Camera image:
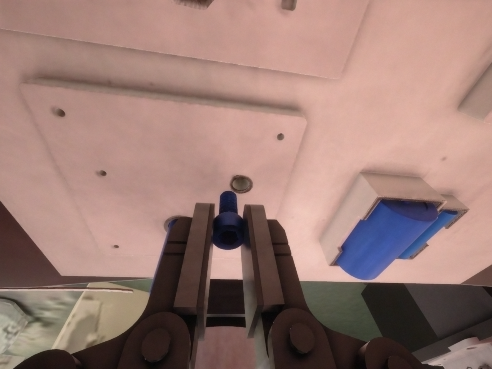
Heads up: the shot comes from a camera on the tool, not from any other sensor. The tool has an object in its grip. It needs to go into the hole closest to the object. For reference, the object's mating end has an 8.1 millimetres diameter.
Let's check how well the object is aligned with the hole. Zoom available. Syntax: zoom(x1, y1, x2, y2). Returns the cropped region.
zoom(180, 150, 290, 260)
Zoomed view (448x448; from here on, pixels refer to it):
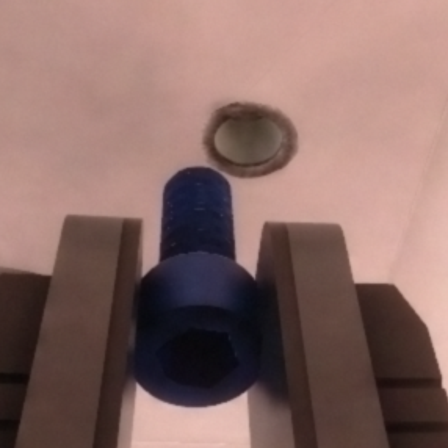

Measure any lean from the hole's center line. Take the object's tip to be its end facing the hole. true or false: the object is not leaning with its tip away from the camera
false

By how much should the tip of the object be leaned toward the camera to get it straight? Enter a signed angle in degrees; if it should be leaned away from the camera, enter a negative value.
10.1°

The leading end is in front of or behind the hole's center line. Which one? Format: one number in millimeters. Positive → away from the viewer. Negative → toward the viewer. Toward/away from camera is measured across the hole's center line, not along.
-0.3
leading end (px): (197, 193)
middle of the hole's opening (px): (248, 141)
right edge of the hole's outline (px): (283, 141)
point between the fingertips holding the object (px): (199, 342)
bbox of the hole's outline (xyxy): [214, 114, 282, 167]
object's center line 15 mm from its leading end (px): (197, 270)
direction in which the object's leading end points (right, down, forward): [-0.08, -0.48, 0.87]
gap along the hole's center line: 10.1 mm
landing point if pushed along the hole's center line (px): (198, 140)
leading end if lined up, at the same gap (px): (251, 194)
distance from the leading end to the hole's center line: 6.4 mm
